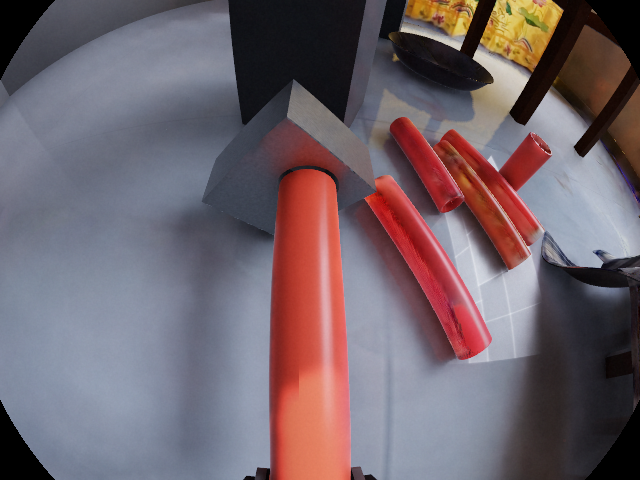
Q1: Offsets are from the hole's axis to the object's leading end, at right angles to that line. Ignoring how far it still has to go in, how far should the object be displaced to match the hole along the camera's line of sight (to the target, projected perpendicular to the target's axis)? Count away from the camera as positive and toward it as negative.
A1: +3 mm
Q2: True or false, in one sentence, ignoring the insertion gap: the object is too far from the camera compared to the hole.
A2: False, it is not too far from the camera.
